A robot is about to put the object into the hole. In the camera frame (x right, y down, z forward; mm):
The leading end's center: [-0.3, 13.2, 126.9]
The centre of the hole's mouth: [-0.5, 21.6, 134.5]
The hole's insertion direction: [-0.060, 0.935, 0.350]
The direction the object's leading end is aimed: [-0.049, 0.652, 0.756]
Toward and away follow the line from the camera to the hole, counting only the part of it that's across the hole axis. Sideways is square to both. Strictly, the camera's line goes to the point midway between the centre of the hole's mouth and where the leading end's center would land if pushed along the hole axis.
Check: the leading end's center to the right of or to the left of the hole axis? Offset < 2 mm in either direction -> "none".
none
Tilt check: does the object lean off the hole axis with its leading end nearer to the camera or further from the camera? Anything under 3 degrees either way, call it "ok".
further
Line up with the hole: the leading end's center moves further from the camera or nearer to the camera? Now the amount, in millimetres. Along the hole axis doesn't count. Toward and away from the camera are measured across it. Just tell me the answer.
4 mm further
